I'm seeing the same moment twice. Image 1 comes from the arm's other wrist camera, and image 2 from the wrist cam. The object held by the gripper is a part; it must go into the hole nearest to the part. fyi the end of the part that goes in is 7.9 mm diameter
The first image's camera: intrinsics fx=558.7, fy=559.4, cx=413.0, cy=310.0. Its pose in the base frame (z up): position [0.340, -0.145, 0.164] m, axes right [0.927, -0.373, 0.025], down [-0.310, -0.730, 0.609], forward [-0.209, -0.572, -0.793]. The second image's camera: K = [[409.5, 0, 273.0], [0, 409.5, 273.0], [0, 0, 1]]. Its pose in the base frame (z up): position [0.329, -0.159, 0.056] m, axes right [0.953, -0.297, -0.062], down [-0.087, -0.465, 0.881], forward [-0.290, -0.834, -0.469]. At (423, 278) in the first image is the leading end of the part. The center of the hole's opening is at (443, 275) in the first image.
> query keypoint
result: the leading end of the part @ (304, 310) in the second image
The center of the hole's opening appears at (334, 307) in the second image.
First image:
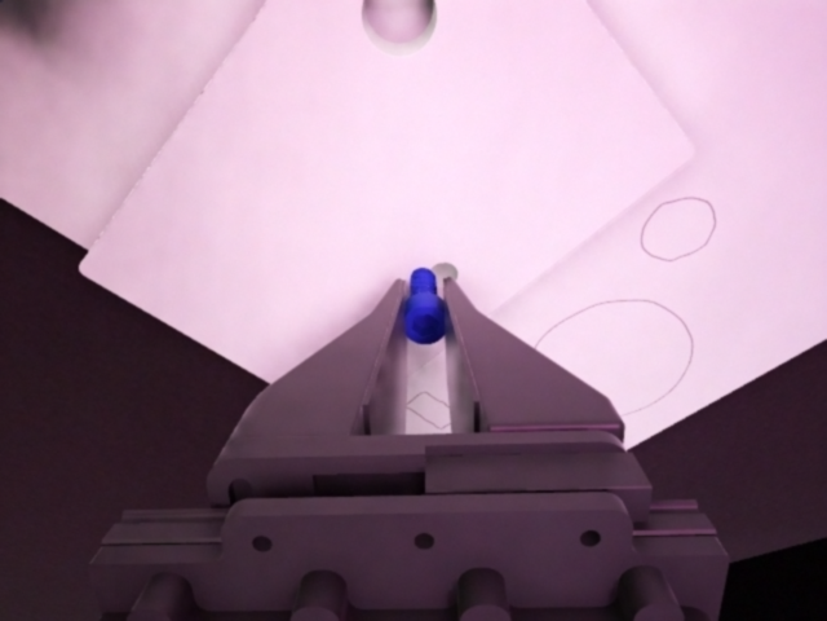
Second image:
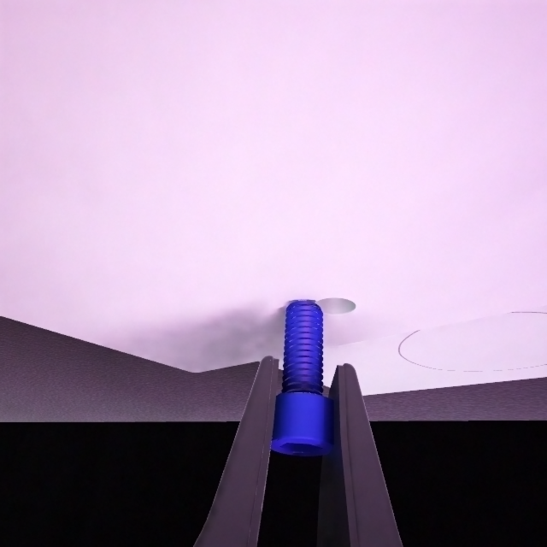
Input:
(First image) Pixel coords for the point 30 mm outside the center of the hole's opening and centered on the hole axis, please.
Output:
(451, 337)
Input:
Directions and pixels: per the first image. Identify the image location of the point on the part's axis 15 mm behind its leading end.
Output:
(424, 302)
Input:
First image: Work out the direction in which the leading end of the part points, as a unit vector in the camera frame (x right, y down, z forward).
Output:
[-0.01, -0.50, 0.87]
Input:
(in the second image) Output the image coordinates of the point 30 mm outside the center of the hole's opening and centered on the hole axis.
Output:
(335, 459)
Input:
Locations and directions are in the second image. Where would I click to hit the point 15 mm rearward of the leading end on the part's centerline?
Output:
(302, 377)
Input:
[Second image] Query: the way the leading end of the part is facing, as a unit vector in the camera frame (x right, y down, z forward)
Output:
[0.07, -0.81, 0.59]
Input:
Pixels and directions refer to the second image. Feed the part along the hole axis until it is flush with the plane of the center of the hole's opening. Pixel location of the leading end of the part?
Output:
(304, 305)
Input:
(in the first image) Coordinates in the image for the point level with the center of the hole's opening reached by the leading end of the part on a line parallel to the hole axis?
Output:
(422, 276)
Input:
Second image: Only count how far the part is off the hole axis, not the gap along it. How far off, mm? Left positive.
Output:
6.4 mm
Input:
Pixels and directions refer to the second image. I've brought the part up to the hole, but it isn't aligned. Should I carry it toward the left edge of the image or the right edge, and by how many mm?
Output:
The right edge, 6.4 mm
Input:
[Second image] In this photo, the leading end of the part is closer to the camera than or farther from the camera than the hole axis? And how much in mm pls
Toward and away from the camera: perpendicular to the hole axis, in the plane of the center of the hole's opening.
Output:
0.7 mm closer
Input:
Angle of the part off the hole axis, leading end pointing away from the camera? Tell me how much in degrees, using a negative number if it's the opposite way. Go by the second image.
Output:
8
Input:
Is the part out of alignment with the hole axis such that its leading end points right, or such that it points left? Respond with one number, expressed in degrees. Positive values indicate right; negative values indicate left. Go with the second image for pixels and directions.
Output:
0
